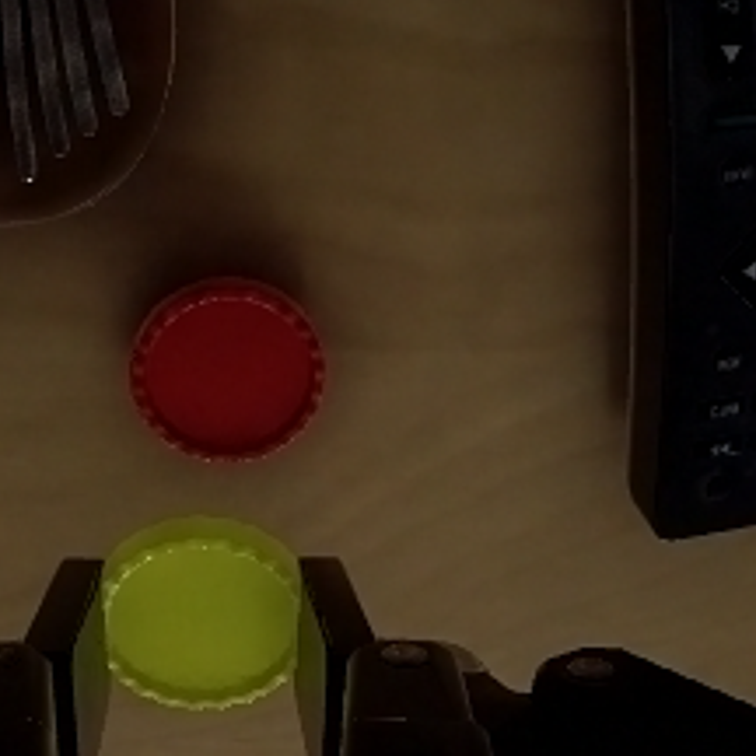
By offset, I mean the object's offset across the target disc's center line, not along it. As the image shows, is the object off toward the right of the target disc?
No
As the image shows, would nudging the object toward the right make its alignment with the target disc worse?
No
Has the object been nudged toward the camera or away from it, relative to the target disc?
Away from it
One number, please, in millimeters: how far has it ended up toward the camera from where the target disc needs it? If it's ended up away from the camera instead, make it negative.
-21 mm
